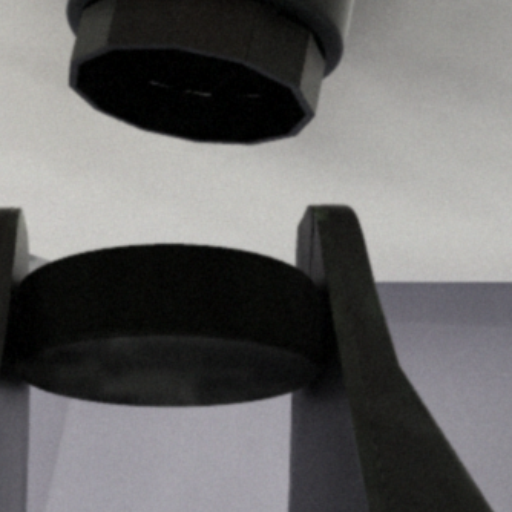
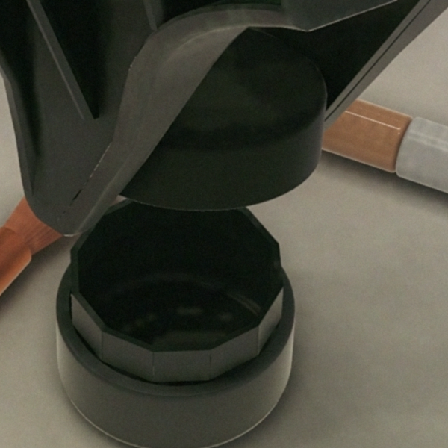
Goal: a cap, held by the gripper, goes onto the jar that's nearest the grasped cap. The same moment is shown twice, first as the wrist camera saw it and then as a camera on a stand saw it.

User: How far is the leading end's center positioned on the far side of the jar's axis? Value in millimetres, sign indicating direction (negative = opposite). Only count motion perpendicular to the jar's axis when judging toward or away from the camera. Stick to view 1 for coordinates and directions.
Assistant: 0.0

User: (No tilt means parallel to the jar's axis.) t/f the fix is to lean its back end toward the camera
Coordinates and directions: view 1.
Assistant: false

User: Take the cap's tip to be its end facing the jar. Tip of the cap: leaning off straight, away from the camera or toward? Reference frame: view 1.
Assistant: Away

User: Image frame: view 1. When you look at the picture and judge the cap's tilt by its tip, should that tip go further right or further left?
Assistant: The tip should go further right.

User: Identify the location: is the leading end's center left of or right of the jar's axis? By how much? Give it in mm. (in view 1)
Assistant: 3.1 mm right

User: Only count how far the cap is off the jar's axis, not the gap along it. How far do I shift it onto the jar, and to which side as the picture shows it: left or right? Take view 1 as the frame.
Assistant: 3.1 mm to the left
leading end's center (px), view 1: (162,297)
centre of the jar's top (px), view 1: (186,100)
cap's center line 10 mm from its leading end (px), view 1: (163,357)
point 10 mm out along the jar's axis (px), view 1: (174,156)
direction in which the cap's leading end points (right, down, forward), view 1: [0.04, -0.93, 0.35]
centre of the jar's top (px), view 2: (176,268)
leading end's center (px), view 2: (191,142)
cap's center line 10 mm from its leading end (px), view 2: (194,94)
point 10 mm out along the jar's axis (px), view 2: (176,234)
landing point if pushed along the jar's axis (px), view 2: (188,260)
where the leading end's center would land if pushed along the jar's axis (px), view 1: (204,103)
